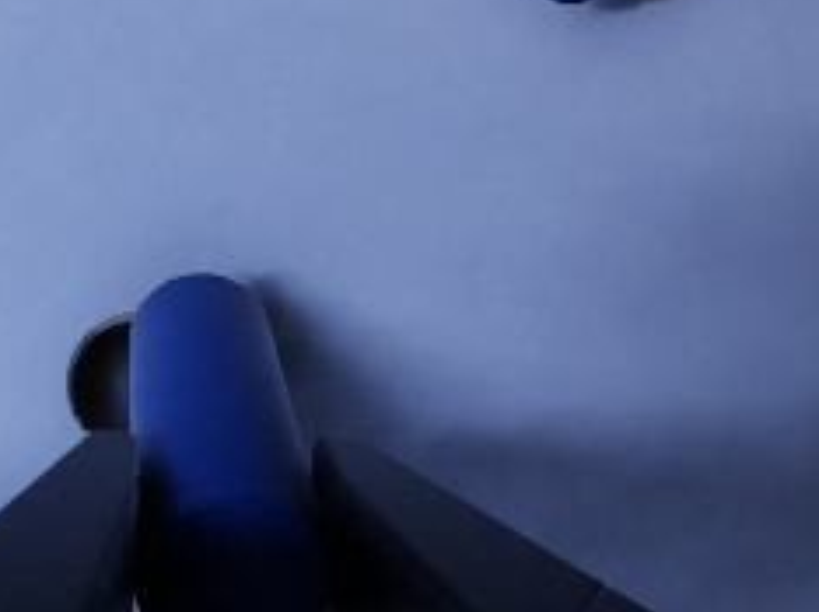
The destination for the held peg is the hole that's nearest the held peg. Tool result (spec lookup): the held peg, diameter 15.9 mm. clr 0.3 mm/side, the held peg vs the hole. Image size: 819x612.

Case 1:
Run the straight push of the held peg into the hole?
Not yet. Swing the held peg's back end 27 deg toward the top of the picture, pivoting on its leading end. Shift the held peg 6.8 mm left and 5.1 mm toward the bottom of the picture. Then slide it straight in.
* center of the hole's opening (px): (138, 383)
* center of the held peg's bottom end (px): (199, 336)
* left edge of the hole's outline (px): (67, 383)
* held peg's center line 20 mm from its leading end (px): (210, 416)
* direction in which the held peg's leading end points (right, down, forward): [0.00, -0.40, 0.92]
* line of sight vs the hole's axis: 2 deg
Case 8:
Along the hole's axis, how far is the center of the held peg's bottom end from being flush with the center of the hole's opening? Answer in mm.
Hard to tell from nearly end-on: roughly 0 to 10 mm. A look from the side would settle it.
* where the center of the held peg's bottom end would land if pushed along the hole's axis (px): (195, 340)
